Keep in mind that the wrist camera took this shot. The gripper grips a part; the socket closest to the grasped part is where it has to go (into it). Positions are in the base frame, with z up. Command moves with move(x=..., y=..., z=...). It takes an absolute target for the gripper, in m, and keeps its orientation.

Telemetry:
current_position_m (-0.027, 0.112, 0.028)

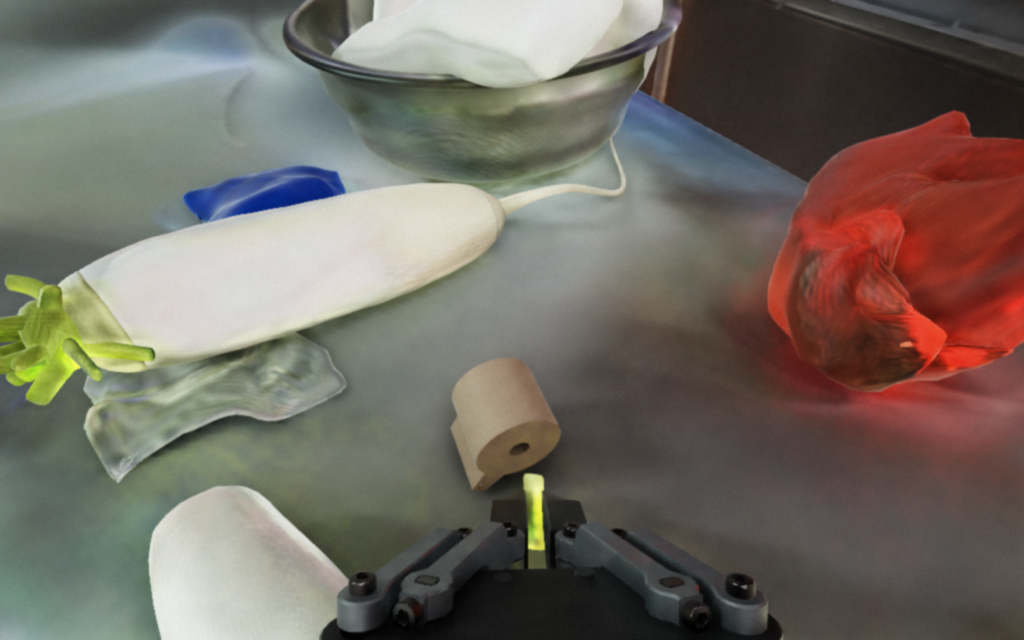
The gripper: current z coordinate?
0.028 m
